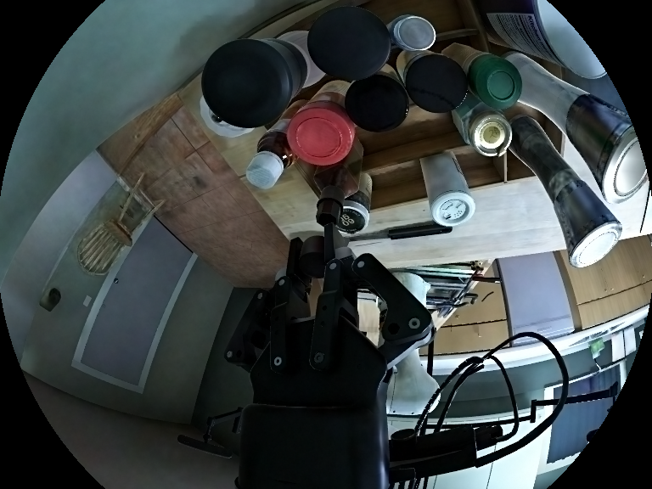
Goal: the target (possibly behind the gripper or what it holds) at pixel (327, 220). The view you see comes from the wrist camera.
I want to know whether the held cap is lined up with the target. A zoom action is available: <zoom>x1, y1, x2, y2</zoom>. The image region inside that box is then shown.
<zoom>280, 190, 390, 300</zoom>
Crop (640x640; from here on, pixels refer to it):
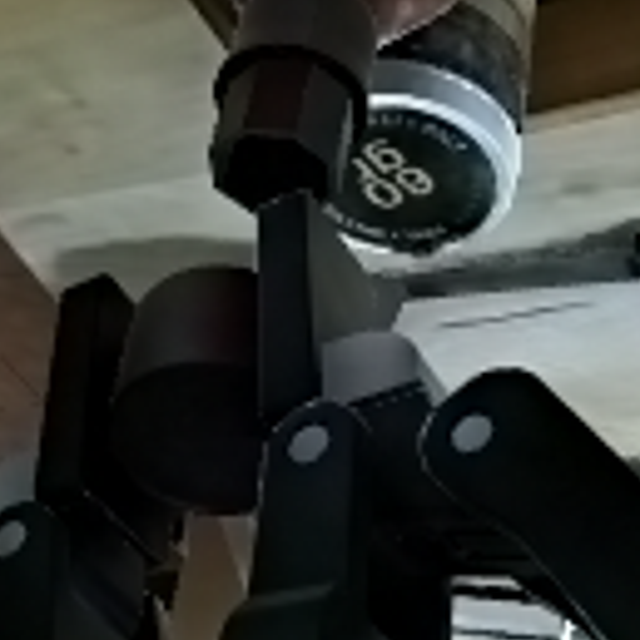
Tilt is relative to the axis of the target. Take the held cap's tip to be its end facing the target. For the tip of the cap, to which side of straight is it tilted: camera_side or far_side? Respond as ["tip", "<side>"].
["tip", "far_side"]
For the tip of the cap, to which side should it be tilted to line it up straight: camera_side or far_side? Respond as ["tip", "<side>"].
["tip", "camera_side"]
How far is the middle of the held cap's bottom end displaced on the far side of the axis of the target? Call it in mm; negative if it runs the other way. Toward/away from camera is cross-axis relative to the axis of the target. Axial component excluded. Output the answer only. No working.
-6.4
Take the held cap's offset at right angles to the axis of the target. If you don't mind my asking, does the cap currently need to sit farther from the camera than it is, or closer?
farther
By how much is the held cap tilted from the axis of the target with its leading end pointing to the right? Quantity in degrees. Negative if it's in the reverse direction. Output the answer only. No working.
-4
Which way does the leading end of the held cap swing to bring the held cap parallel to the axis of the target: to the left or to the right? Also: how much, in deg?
4° right
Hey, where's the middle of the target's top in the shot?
(274, 175)
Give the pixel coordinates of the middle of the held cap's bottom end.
(225, 342)
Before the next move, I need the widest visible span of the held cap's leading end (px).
192
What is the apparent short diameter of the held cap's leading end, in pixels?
146
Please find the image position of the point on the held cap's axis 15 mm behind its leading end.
(215, 418)
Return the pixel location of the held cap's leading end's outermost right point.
(320, 361)
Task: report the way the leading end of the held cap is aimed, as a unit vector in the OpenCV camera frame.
[0.07, -0.63, 0.78]
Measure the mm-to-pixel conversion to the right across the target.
6.4
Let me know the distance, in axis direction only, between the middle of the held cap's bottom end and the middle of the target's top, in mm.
36.6
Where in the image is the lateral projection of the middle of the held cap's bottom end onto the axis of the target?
(226, 368)
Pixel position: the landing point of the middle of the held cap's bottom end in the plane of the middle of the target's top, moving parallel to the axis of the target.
(274, 146)
